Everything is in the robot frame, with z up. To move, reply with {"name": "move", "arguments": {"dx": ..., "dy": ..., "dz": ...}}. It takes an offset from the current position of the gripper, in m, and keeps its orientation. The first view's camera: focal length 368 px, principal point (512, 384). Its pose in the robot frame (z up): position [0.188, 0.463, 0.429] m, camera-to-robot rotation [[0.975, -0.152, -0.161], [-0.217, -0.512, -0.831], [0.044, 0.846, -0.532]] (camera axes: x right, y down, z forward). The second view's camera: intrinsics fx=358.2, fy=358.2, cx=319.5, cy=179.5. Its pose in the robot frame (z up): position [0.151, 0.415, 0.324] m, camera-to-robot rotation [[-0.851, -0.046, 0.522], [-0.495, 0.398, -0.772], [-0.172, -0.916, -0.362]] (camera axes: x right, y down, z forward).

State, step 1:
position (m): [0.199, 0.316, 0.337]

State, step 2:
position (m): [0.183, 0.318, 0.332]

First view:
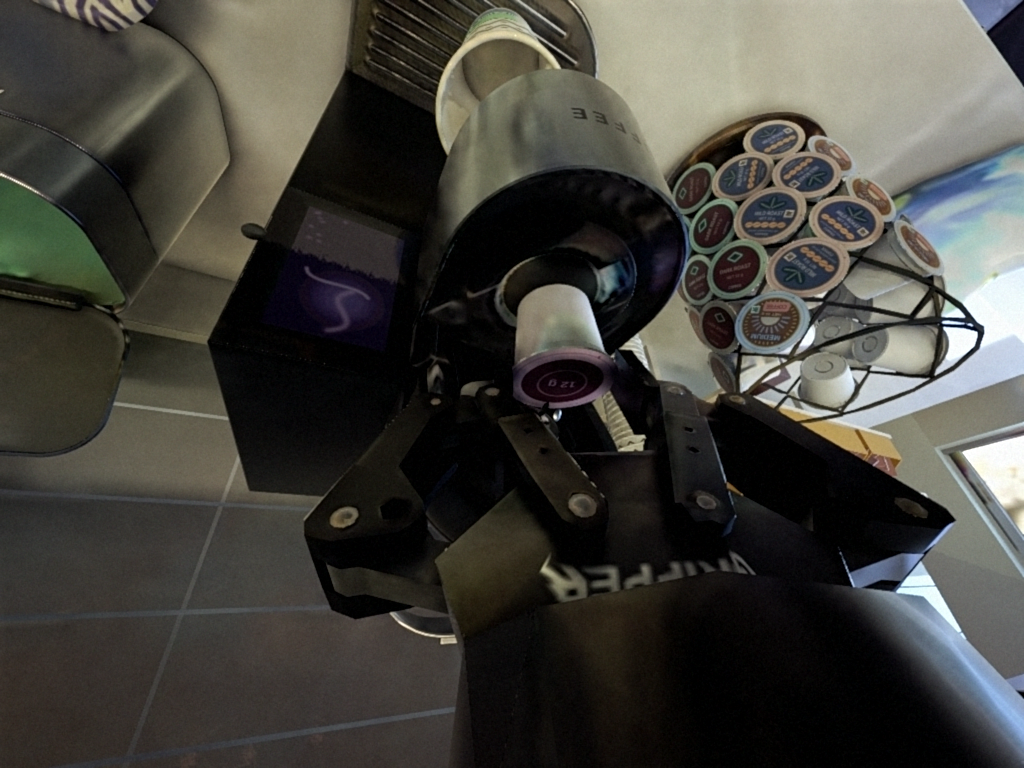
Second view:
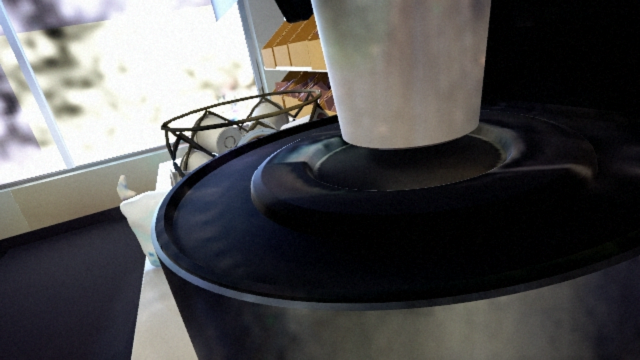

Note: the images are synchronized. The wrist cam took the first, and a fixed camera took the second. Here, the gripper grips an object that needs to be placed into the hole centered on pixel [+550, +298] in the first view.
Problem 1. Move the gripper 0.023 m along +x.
{"name": "move", "arguments": {"dx": 0.023, "dy": 0.000, "dz": 0.000}}
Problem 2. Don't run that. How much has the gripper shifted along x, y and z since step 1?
[-0.016, 0.002, -0.005]
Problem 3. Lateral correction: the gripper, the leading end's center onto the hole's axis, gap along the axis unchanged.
{"name": "move", "arguments": {"dx": 0.000, "dy": 0.006, "dz": 0.000}}
